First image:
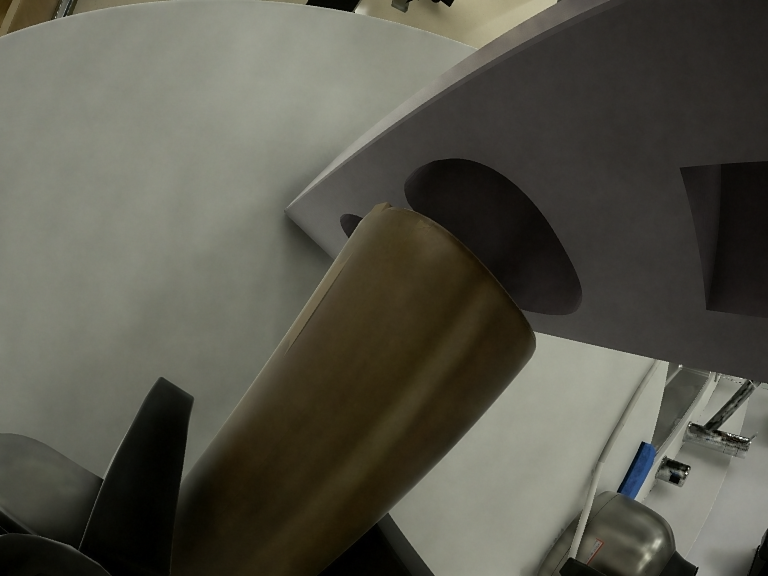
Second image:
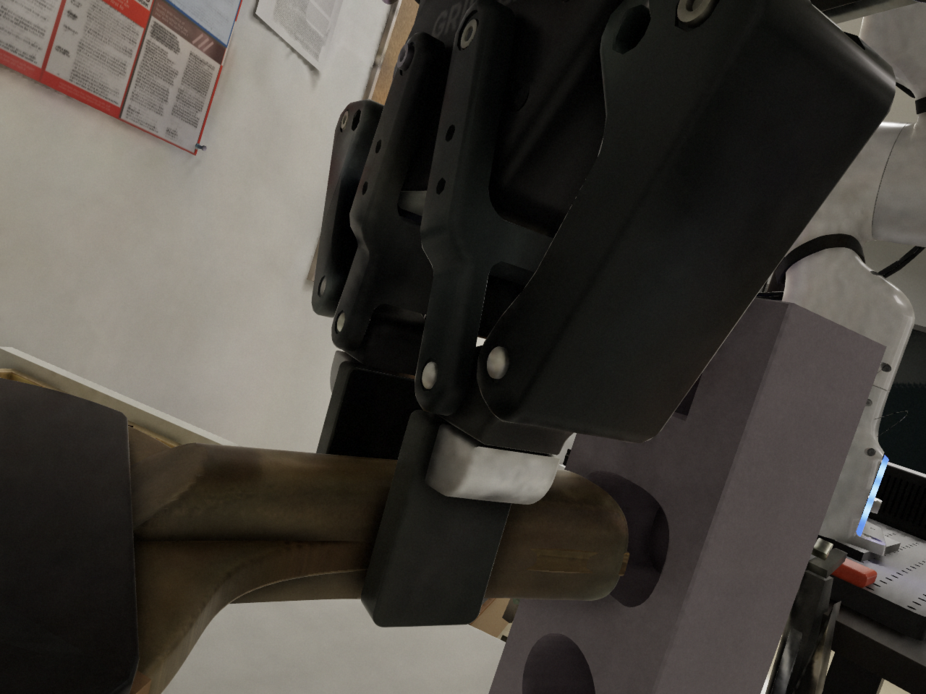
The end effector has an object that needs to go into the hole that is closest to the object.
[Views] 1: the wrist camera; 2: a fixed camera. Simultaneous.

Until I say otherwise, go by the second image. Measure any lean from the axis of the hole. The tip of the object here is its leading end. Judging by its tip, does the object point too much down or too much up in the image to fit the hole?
up
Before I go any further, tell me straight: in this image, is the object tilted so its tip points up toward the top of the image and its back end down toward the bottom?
Yes
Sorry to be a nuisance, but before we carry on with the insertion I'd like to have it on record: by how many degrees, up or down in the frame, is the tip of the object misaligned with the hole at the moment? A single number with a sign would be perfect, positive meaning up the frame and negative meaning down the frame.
+5°
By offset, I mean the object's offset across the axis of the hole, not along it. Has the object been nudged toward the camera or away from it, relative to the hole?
Away from it
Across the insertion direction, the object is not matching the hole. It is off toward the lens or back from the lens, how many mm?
Back from the lens, 1.9 mm.
